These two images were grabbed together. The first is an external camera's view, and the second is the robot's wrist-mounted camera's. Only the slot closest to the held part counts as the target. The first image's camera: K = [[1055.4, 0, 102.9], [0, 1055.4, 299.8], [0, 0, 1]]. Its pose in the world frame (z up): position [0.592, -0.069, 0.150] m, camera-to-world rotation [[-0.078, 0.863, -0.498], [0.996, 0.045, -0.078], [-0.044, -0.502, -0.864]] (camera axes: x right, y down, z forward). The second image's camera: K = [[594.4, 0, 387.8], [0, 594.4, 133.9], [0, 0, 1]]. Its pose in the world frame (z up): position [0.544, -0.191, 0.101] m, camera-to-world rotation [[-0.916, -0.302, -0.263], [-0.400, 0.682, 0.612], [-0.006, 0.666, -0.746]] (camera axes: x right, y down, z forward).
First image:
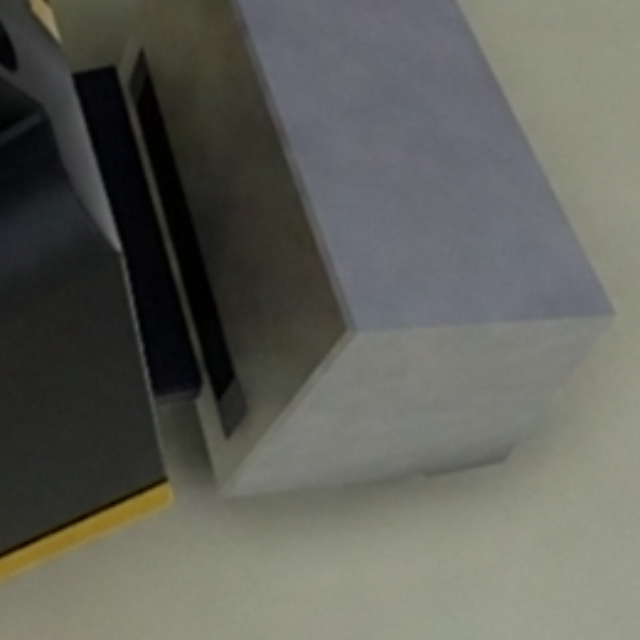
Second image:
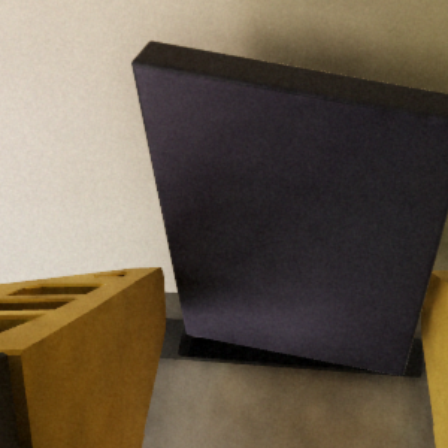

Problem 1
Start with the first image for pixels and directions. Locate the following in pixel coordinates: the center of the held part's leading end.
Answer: [157, 223]
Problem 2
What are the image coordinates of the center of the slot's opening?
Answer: [180, 227]
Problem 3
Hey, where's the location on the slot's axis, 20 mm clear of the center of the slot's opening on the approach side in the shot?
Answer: [31, 232]
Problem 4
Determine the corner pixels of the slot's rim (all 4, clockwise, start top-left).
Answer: [148, 72], [235, 376], [217, 403], [136, 106]
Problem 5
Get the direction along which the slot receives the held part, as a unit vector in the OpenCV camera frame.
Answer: [0.96, -0.05, 0.28]
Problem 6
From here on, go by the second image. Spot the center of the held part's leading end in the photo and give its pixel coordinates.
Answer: [297, 343]
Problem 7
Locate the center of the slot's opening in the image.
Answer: [292, 348]
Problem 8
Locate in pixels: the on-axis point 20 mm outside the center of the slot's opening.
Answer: [292, 322]
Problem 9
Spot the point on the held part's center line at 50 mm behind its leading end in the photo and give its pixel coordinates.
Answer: [302, 184]
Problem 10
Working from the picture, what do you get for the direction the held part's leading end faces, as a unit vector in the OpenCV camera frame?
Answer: [-0.12, 0.75, 0.66]
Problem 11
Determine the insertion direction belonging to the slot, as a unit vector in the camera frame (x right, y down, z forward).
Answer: [-0.13, 0.54, 0.83]
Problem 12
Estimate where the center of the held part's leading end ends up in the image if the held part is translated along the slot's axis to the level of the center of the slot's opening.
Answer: [297, 346]
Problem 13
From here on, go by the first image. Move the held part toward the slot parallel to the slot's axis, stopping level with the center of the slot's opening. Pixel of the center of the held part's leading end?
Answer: [178, 222]
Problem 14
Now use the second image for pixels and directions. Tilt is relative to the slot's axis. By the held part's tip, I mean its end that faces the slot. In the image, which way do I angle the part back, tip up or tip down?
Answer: Tip up
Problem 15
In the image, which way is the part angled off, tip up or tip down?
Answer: Tip down
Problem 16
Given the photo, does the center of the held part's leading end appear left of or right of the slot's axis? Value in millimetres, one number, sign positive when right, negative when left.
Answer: 1.0
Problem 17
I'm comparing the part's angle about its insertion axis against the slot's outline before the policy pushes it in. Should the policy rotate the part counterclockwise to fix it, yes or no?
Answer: Yes.
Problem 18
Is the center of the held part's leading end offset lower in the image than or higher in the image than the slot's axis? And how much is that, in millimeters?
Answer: Higher, 0.3 mm
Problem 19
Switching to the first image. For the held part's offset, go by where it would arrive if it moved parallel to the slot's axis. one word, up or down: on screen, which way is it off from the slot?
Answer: up
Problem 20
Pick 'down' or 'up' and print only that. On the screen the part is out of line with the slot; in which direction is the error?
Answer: up
